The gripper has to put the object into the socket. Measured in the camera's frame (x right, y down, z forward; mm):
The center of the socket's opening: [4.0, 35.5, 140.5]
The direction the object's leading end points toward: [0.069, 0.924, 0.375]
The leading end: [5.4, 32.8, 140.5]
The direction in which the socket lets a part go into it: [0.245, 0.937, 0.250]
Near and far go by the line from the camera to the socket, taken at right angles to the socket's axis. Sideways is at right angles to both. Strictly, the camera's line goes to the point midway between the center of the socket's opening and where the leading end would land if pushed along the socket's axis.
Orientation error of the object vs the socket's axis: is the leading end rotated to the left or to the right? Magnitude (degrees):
Left, 9°

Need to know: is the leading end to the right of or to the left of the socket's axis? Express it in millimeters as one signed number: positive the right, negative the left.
+2

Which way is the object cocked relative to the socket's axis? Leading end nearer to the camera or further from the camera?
Further
